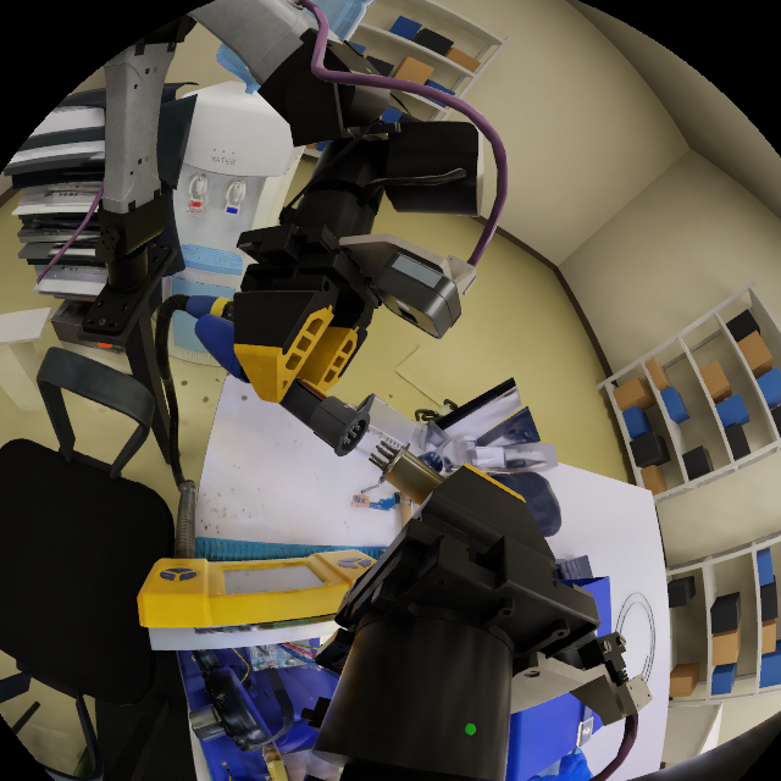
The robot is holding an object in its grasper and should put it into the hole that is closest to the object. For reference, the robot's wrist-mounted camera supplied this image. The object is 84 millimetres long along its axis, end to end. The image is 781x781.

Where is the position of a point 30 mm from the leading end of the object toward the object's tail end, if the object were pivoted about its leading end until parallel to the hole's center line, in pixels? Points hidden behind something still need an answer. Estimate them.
[418, 480]
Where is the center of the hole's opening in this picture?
[354, 435]
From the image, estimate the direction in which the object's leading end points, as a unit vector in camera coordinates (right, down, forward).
[-0.80, -0.58, 0.13]
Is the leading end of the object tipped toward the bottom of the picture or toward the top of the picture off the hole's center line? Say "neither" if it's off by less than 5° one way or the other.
neither
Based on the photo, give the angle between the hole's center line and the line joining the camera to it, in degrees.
70°
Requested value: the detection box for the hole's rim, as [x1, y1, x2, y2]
[342, 420, 365, 450]
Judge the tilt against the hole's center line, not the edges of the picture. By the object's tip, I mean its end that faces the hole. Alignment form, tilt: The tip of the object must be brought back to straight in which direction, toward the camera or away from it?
The tip must be brought back 5° away from the camera.
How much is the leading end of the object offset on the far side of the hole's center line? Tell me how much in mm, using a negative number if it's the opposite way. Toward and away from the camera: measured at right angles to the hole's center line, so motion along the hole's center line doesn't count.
1.9
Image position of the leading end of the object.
[375, 449]
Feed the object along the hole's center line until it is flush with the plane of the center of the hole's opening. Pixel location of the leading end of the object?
[355, 435]
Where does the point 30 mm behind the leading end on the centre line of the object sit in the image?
[418, 481]
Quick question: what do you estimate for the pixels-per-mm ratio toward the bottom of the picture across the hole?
1.7
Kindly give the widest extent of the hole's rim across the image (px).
37 px
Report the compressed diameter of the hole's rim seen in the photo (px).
12 px
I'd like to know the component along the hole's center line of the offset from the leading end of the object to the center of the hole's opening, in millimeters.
14.7 mm
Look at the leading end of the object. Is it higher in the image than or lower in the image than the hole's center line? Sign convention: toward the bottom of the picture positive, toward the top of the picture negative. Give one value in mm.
-0.5
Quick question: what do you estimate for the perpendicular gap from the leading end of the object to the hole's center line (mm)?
1.9 mm
